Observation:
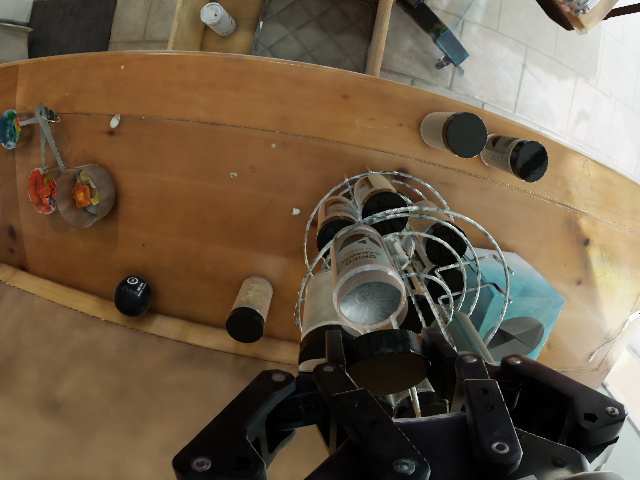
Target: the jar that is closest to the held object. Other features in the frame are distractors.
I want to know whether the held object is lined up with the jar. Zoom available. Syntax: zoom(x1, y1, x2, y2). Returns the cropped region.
zoom(240, 240, 450, 450)
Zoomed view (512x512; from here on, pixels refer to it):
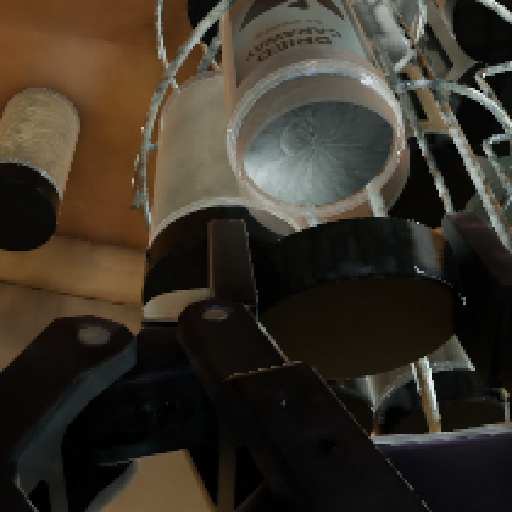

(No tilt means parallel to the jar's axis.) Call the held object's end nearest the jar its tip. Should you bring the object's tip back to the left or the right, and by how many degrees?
The left, 3°

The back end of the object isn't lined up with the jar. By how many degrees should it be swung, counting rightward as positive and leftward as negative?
+3°

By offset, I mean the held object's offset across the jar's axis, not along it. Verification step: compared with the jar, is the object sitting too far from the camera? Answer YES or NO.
YES

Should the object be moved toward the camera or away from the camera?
toward the camera

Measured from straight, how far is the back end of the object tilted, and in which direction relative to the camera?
16°, away from the camera
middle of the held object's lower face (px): (348, 280)
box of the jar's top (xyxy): [236, 96, 410, 241]
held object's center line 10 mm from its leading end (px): (354, 322)
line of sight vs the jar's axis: 35 deg
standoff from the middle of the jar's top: 29.1 mm
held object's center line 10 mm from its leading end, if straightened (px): (355, 314)
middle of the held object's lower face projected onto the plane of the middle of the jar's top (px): (329, 198)
